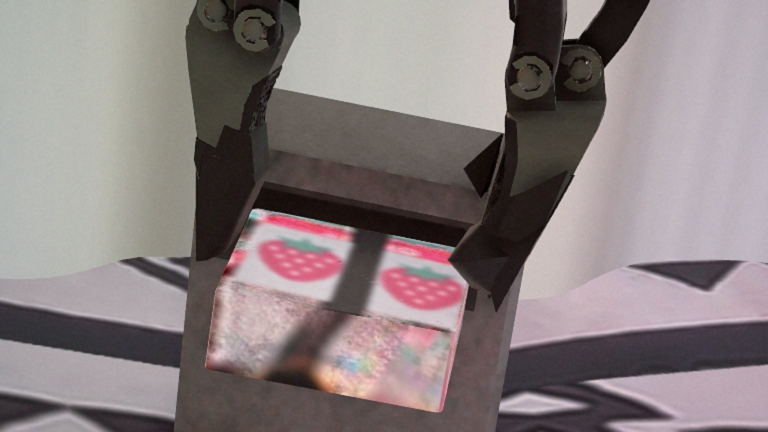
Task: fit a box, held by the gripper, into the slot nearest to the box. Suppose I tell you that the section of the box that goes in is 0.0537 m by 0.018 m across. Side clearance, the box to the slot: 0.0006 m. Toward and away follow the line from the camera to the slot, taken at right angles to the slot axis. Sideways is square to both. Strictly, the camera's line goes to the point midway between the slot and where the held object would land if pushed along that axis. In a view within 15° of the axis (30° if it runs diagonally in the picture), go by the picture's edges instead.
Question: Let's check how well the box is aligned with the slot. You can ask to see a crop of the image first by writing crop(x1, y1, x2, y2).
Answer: crop(140, 2, 570, 432)
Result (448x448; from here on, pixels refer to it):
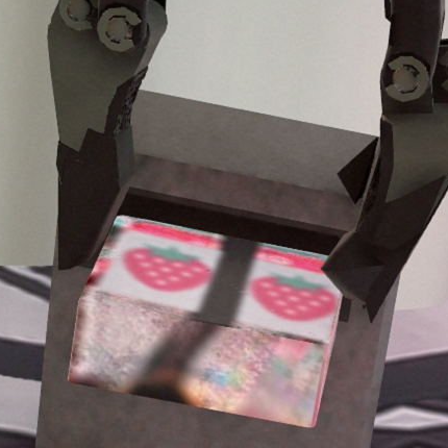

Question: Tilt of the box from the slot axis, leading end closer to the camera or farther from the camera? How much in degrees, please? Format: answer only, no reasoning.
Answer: Farther, 8°

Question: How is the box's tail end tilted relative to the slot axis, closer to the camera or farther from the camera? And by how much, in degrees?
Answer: Closer, 8°
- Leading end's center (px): (226, 273)
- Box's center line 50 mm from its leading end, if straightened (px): (175, 376)
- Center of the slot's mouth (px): (216, 250)
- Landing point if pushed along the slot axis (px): (232, 261)

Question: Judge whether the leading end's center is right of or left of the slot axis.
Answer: Right

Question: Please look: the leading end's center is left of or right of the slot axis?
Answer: Right
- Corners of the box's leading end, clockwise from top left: (117, 213), (349, 258), (336, 334), (107, 287)

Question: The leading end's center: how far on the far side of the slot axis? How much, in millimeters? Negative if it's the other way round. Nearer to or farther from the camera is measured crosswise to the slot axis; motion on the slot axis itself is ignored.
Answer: 1
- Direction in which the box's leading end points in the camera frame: [0.16, -0.27, 0.95]
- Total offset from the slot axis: 4 mm
